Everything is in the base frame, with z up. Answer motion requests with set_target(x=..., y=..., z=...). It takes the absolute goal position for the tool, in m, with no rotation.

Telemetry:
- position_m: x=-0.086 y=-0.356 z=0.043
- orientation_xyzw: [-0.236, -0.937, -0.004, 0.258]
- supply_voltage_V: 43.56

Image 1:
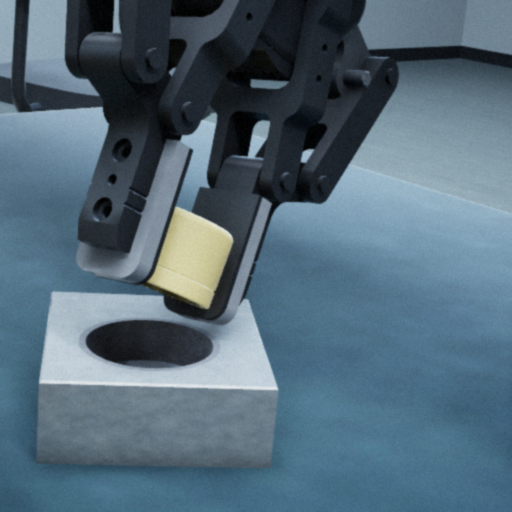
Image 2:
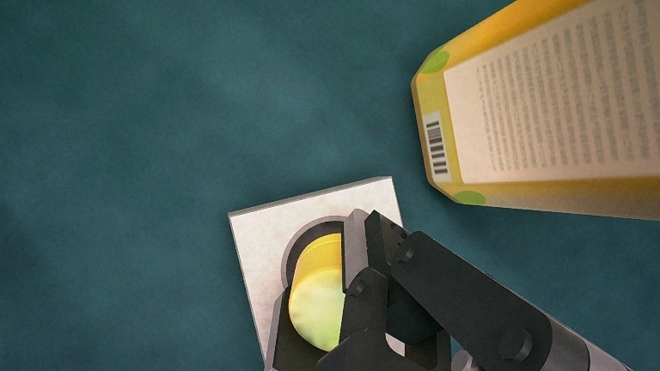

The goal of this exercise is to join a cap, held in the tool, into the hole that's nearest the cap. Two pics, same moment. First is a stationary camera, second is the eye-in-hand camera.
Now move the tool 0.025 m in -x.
set_target(x=-0.111, y=-0.356, z=0.043)
